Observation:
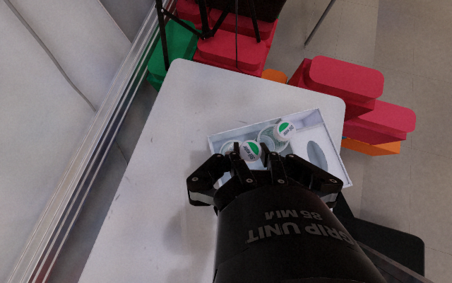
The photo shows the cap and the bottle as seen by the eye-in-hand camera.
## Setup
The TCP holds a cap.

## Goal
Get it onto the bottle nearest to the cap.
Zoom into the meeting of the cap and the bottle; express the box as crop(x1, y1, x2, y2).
crop(200, 110, 300, 210)
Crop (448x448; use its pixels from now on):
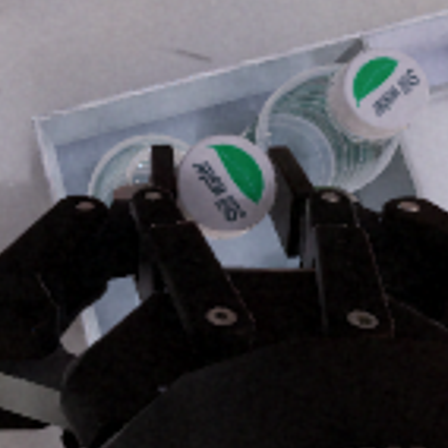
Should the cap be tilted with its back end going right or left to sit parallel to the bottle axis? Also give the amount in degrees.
0°
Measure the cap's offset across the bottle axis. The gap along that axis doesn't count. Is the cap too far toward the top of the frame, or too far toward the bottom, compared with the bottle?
Too far toward the bottom
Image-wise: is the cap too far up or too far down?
Too far down
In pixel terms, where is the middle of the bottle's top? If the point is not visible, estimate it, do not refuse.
(160, 178)
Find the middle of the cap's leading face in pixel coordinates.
(219, 190)
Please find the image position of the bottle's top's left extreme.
(125, 178)
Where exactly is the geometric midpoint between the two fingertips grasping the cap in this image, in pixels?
(217, 173)
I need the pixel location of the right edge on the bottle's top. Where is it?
(196, 178)
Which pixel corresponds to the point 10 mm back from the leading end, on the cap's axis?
(224, 185)
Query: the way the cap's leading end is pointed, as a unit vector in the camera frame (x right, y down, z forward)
[0.02, 0.24, 0.97]
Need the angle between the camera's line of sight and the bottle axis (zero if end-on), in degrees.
9°
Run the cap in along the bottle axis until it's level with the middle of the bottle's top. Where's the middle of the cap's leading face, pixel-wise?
(214, 194)
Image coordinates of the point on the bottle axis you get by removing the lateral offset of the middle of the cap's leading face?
(163, 172)
